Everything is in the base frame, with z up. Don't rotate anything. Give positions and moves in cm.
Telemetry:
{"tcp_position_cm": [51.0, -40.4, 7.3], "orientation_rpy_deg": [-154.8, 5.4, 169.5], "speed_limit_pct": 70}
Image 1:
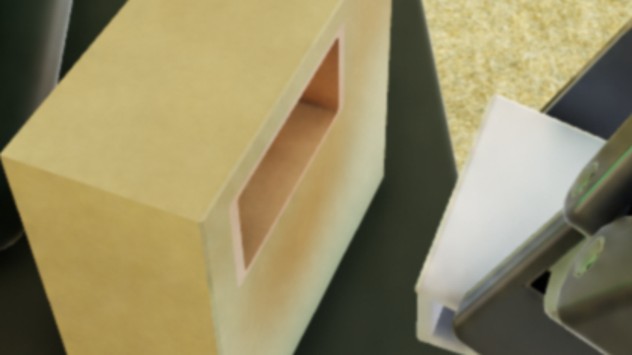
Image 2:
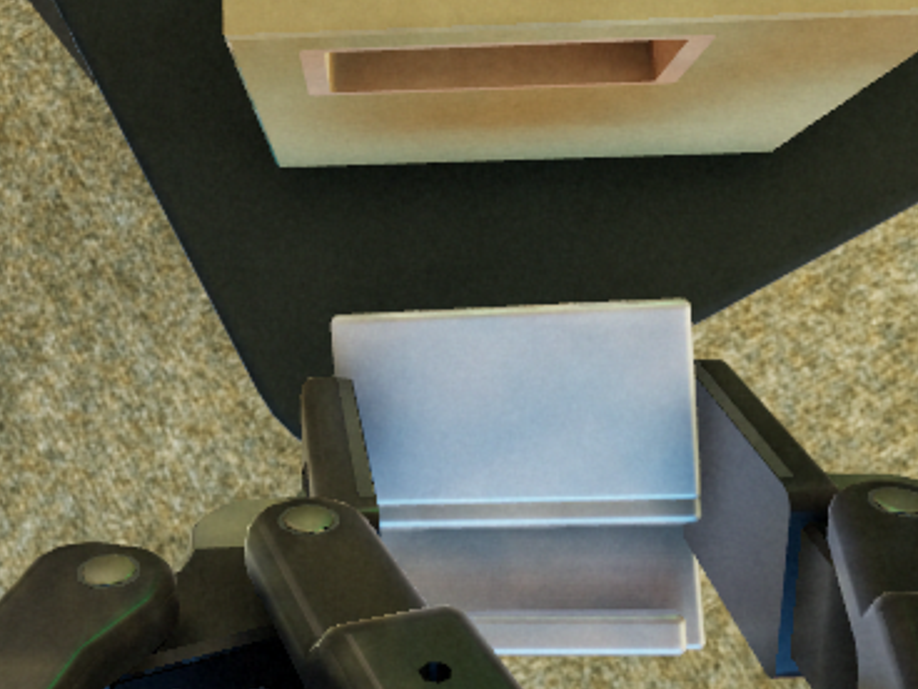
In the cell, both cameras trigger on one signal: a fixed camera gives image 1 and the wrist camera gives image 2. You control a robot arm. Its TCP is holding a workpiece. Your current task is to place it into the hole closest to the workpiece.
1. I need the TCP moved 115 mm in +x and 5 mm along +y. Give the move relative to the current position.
[11.5, 0.5, 0.0]
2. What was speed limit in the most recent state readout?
70%
